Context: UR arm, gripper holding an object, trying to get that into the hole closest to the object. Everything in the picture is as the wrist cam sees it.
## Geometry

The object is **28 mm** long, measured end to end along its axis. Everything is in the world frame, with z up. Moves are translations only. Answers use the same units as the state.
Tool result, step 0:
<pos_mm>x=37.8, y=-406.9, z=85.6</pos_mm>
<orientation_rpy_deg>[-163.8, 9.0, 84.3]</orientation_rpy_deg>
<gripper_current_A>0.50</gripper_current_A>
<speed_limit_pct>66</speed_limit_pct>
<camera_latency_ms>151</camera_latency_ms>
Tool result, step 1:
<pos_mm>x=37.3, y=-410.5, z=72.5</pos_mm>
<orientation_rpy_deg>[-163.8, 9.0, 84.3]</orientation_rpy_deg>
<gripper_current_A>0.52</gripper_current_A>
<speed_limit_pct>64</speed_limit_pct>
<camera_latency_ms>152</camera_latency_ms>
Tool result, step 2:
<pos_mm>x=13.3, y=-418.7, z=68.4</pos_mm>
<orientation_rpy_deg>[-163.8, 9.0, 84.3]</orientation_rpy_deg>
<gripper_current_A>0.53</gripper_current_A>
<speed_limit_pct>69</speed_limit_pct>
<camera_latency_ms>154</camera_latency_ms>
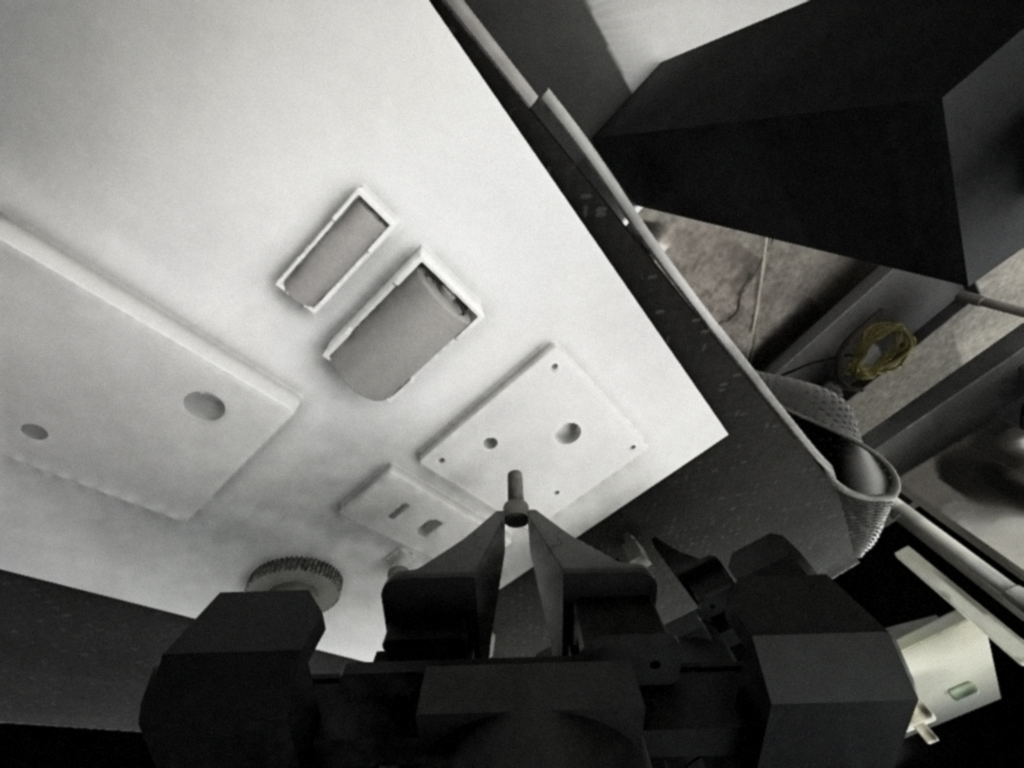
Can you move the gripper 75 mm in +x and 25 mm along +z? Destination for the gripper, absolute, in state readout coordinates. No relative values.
x=88.3, y=-418.7, z=93.4

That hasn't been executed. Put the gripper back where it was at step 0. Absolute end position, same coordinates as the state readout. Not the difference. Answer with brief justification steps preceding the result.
Now at x=13.3, y=-418.7, z=68.4
Move by x=24.5, y=11.8, z=17.2
x: 13.3 + 24.5 = 37.8
y: -418.7 + 11.8 = -406.9
z: 68.4 + 17.2 = 85.6
Answer: x=37.8, y=-406.9, z=85.6

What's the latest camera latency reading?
154 ms
